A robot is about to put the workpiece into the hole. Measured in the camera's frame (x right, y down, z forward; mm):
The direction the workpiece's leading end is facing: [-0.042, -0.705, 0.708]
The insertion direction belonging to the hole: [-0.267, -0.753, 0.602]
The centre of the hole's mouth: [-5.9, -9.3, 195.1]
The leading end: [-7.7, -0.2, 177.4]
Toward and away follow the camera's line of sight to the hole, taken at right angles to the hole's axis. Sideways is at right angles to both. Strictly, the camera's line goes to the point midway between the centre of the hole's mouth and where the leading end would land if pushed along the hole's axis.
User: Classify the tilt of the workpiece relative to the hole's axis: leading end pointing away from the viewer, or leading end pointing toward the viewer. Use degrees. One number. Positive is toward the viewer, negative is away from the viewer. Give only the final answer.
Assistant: -9

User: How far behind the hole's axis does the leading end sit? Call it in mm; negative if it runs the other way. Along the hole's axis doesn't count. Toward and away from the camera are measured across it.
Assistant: -9

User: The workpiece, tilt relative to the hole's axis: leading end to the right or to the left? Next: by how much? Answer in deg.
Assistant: Right, 12 degrees

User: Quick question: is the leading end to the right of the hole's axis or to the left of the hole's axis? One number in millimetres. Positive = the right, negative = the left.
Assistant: -5
